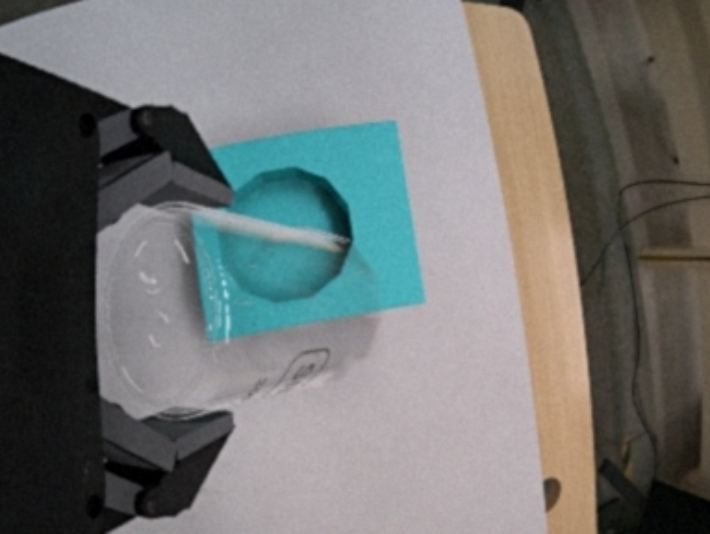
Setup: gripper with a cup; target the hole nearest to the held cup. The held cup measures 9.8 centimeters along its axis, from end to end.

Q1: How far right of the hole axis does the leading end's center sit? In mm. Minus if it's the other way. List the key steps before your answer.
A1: Leading end at [311, 308], hole at [284, 233]
Gap along the axis ≈ 25.3 mm
Pushed straight in, it lands at [314, 309]
Its miss has a component of 30.8 px right
Scale that way ≈ 1.81 px/mm
Offset = 30.8 / 1.81 = 17.0 mm
Answer: 17.0

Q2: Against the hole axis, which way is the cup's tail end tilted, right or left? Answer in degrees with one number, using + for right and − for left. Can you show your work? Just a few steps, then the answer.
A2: Leading end at [311, 308]
50 mm back along its center line: [244, 309]
If it were straight, that would be at [305, 305]
The difference has a component of 63.9 px left
At about 2.5 px/mm, that's 63.9 / 2.5 = 25.6 mm
Its tail end leans asin(25.6 / 50) = 31° that way, so its leading end points right
Answer: -31

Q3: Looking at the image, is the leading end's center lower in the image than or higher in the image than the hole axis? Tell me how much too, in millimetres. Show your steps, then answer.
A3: Leading end at [311, 308], hole at [284, 233]
Gap along the axis ≈ 25.3 mm
Pushed straight in, it lands at [314, 309]
Its miss has a component of 76.8 px down in the image
Scale that way ≈ 1.82 px/mm
Offset = 76.8 / 1.82 = 42.2 mm
Answer: 42.2 mm lower

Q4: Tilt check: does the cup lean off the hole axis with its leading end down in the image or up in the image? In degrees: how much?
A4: 1° up
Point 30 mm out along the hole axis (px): [278, 222]
